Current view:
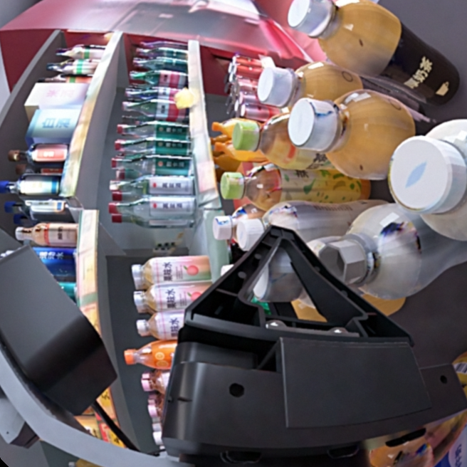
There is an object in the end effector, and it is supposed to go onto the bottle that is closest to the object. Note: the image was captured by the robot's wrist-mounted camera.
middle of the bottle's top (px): (330, 265)
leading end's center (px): (292, 271)
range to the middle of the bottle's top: 14.9 cm
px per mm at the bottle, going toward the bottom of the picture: 1.8
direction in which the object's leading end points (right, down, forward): [0.93, 0.12, 0.36]
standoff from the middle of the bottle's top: 23.2 mm
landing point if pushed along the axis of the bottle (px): (326, 265)
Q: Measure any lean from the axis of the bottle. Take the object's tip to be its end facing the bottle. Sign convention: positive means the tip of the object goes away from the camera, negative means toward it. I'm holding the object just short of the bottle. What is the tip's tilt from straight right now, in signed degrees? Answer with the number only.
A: -6
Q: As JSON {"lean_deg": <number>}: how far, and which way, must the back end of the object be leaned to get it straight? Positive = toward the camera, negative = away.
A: {"lean_deg": 6}
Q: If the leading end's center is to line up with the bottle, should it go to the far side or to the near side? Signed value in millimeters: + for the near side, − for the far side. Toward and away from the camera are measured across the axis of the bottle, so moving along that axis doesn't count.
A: +3.9
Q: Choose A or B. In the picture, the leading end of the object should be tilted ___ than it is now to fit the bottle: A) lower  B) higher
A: B
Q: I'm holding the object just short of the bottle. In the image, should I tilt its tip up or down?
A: Up
